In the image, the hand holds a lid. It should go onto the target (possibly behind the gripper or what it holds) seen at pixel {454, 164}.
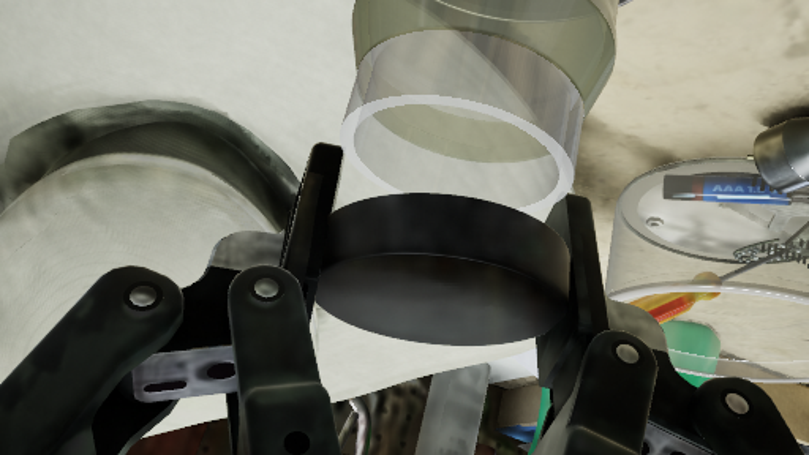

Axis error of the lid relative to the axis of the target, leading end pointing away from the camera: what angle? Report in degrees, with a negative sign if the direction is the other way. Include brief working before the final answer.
If it were straight, the lid would be seen about 69° from end-on
It's seen about 66° from end-on
Its tail end leans 69 - 66 = 3° towards the camera, so its leading end points away from the camera
=> 3
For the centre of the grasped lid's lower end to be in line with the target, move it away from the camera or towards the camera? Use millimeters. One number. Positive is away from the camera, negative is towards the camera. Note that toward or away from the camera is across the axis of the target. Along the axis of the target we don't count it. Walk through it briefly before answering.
Leading end at (441, 253), target at (454, 164)
Gap along the axis ≈ 6.4 mm
Pushed straight on, it lands at (447, 224)
Its miss has a component of 59.1 px away from the camera
Scale that way ≈ 2.3 px/mm
Offset = 59.1 / 2.3 = 25.7 mm
=> -25.7
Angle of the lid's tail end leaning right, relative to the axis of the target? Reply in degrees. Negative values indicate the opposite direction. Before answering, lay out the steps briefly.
Leading end at (441, 253)
10 mm back along its center line: (436, 300)
If it were straight, that would be at (430, 300)
The difference has a component of 6.5 px right
At about 5.18 px/mm, that's 6.5 / 5.18 = 1.3 mm
Its tail end leans asin(1.3 / 10) = 7° that way, so its leading end points left
=> 7
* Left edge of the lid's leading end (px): (316, 238)
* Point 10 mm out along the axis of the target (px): (441, 217)
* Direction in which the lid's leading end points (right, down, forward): [0.11, -0.89, 0.44]
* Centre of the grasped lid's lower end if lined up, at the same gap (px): (446, 197)
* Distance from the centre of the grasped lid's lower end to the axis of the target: 25.7 mm
